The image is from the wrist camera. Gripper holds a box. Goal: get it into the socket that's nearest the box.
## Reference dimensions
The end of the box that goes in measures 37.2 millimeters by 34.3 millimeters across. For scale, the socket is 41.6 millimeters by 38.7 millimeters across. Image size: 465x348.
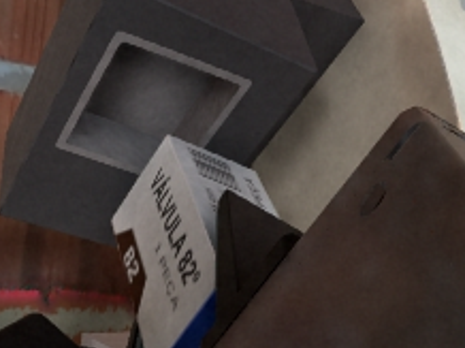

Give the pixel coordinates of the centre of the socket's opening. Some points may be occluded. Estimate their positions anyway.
[151, 115]

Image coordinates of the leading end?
[183, 195]

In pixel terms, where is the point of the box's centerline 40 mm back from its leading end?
[210, 271]

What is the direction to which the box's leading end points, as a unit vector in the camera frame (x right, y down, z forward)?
[-0.18, -0.59, 0.79]

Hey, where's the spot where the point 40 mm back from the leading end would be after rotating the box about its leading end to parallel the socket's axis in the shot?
[196, 294]

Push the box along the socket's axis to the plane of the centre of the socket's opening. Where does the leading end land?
[180, 179]

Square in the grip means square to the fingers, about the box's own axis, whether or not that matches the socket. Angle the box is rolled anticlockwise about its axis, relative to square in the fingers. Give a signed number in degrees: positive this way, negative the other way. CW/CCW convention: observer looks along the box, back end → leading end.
-1

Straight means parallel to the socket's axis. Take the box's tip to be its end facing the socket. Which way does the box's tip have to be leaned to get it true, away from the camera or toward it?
Toward

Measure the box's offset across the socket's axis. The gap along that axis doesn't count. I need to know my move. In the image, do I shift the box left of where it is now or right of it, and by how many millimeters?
Left of it, 6.9 mm

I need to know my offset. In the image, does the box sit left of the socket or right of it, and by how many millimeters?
Right of it, 6.9 mm

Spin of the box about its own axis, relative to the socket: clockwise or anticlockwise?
Clockwise

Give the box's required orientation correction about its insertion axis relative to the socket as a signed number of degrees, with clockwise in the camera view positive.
-5°

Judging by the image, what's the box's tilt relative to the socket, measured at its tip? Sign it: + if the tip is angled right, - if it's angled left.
-7°

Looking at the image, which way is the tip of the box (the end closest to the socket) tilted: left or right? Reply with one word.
left

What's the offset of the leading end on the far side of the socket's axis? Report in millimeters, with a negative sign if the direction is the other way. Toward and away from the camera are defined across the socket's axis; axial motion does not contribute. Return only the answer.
28.1

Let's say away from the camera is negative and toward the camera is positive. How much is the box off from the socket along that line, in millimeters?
-28.1 mm
